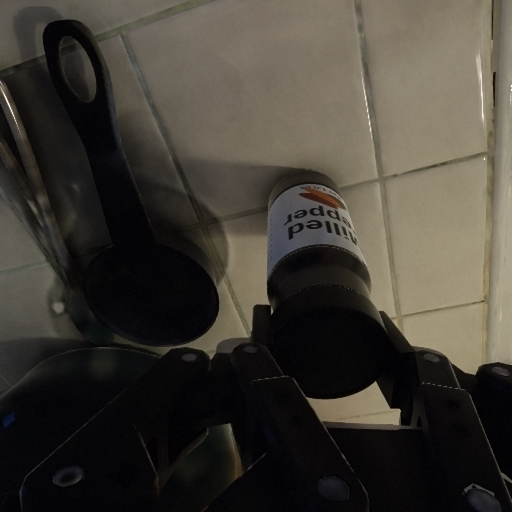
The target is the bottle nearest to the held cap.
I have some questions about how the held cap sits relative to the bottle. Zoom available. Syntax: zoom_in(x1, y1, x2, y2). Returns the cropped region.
zoom_in(210, 210, 420, 420)
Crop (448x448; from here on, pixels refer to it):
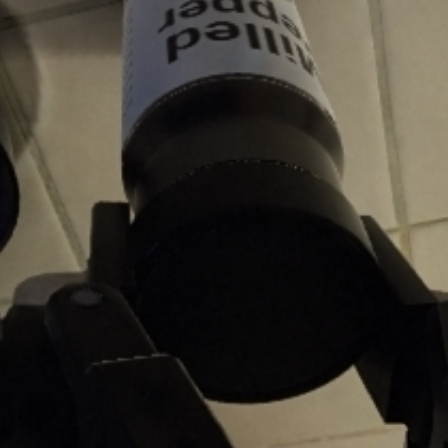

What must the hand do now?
Tilt the held cap's rear end 4° away from the viewer, pivoting on its leading end. Shift the held cap 0.6 mm to the right and 2.5 mm toward the viewer. Then push it straight on.
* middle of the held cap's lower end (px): (242, 261)
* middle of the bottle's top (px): (243, 244)
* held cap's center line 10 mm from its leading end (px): (249, 300)
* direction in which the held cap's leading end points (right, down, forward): [0.03, -0.49, 0.87]
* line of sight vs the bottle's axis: 44°
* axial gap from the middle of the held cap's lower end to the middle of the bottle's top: 1.7 mm
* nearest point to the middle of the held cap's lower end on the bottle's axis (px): (244, 251)
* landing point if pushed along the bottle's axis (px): (241, 255)
